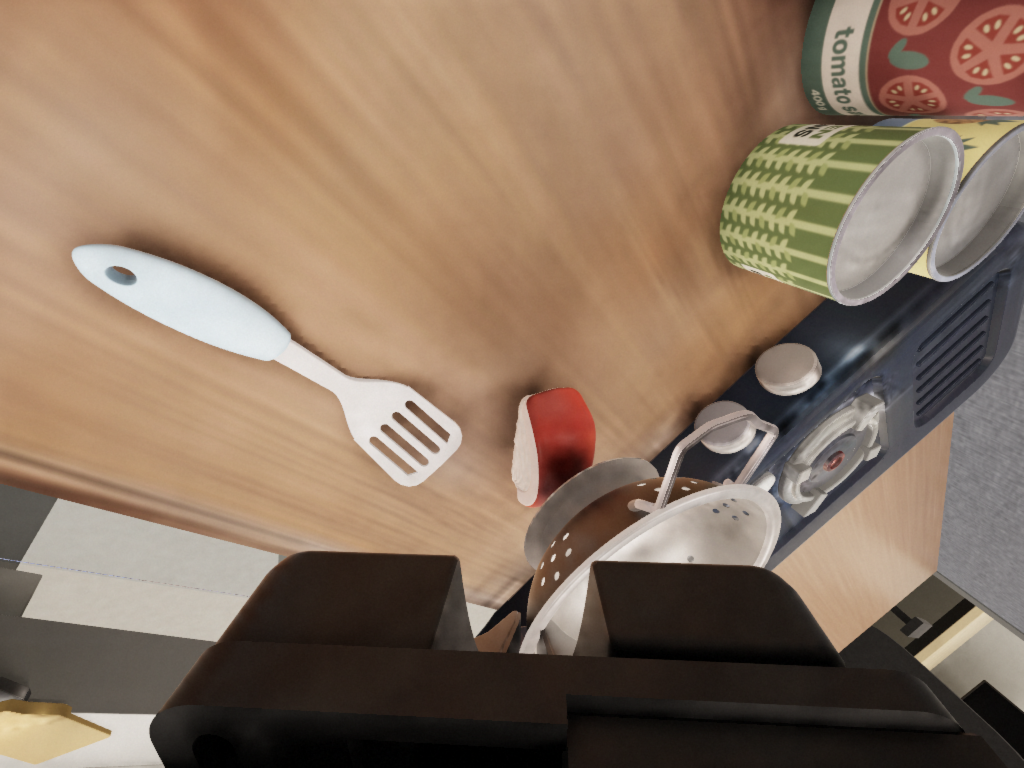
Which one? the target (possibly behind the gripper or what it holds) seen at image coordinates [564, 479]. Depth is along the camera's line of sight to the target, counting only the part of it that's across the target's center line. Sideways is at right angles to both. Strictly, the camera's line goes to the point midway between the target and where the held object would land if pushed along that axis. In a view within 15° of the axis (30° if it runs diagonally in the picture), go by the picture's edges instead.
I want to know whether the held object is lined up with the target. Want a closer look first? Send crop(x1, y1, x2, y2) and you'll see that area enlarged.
crop(510, 410, 710, 610)
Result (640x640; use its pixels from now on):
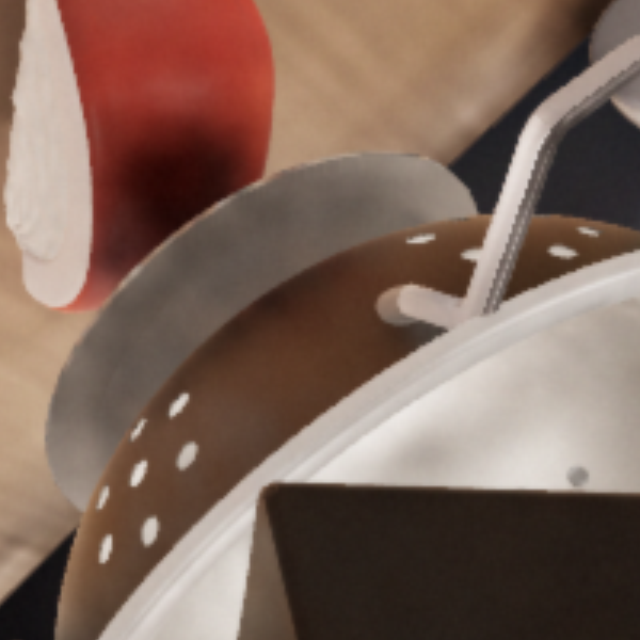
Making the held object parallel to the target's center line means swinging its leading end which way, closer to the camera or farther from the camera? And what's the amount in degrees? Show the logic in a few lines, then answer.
If it were straight, the held object would be seen about 59° from end-on
It's seen about 59° from end-on
Its tail end leans 59 - 59 = 0°
So: 0 degrees
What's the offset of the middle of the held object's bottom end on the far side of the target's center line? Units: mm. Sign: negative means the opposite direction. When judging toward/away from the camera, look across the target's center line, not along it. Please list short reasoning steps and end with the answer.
Leading end at (270, 346), target at (174, 221)
Gap along the axis ≈ 19.8 mm
Pushed straight on, it lands at (188, 235)
Its miss has a component of 19.6 px farther from the camera
Scale that way ≈ 4.66 px/mm
Offset = 19.6 / 4.66 = 4.2 mm
So: 4.2
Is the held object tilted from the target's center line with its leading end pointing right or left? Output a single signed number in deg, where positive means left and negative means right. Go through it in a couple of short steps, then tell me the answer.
Leading end at (270, 346)
10 mm back along its center line: (317, 410)
If it were straight, that would be at (317, 410)
The difference has a component of 0.1 px left
At about 8.7 px/mm, that's 0.1 / 8.7 = 0.0 mm
Its tail end leans asin(0.0 / 10) = 0° that way
So: 0
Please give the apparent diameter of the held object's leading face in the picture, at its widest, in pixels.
504 px
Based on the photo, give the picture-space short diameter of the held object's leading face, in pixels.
275 px
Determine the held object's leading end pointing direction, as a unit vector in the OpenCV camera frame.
[-0.39, -0.50, 0.77]
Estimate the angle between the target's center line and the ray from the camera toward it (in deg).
53 degrees
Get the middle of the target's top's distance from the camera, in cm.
18.6 cm
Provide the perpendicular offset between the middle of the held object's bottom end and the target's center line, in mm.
4.2 mm
